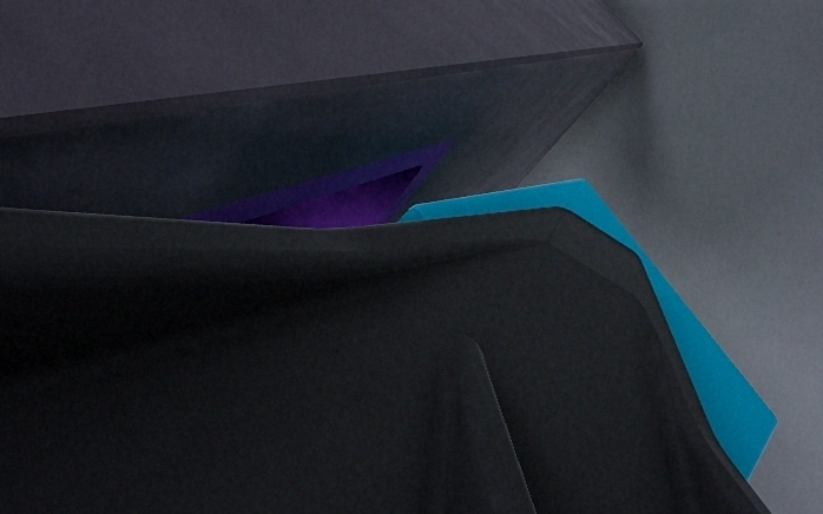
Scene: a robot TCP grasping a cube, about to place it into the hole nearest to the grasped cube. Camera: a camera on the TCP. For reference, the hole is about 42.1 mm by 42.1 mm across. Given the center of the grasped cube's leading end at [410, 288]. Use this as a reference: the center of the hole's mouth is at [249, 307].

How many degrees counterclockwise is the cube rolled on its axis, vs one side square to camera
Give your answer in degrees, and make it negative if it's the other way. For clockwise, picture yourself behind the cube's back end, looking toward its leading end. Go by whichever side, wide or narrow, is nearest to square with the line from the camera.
36
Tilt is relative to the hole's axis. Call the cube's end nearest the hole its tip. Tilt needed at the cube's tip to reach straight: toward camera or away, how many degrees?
Toward, 3°
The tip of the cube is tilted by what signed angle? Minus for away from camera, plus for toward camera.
-3°
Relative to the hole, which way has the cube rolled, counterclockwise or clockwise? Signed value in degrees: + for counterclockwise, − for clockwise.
-3
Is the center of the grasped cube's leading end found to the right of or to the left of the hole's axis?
right
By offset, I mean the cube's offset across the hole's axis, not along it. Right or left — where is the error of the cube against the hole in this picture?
Right
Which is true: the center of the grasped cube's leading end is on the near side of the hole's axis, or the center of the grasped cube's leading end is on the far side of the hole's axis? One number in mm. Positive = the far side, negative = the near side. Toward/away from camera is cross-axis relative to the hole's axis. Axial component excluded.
-1.7
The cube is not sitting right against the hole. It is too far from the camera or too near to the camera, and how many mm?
Too near to the camera, by 1.7 mm.
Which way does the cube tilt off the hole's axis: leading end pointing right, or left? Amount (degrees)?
7° right
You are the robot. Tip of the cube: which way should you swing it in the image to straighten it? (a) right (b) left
b
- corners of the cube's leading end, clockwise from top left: [412, 200], [584, 174], [410, 336], [213, 417]
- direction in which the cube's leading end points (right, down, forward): [-0.58, -0.79, 0.20]
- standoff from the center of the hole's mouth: 12.1 mm
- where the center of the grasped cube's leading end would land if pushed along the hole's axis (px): [348, 218]
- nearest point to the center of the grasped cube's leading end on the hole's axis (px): [309, 378]
